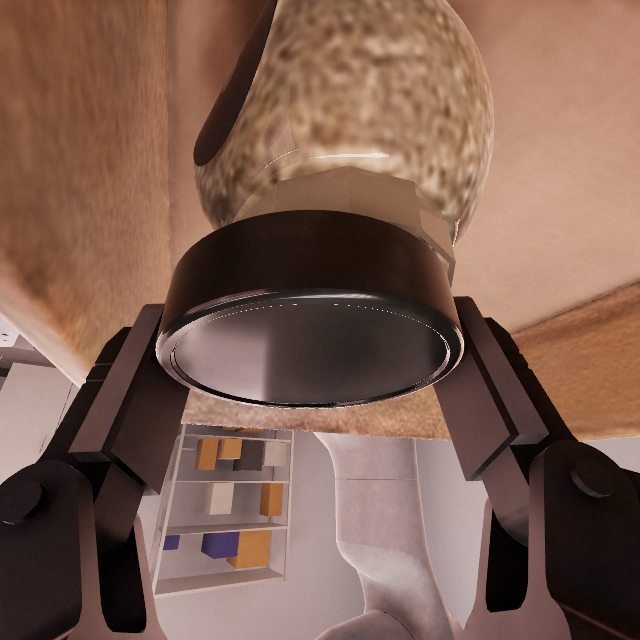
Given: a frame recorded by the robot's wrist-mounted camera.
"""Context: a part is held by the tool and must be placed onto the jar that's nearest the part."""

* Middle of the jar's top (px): (341, 294)
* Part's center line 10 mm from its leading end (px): (311, 346)
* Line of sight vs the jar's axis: 59°
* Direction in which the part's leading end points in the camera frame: [-0.02, -0.87, 0.49]
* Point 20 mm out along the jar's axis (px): (342, 364)
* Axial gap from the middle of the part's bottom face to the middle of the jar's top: 7 mm
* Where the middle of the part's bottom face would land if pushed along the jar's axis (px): (312, 287)
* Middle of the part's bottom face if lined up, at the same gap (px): (341, 317)
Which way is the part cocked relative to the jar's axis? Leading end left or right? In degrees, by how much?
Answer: 2° left
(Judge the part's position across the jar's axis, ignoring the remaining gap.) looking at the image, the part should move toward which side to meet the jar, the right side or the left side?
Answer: the right side
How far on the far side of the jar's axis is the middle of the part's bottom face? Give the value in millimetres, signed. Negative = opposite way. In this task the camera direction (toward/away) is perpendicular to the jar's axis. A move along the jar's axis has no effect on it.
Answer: -4
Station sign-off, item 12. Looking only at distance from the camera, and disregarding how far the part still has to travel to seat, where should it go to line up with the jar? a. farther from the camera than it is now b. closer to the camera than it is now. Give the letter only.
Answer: a
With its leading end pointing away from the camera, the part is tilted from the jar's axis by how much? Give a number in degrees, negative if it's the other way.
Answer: 3
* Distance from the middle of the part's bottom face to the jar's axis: 9 mm
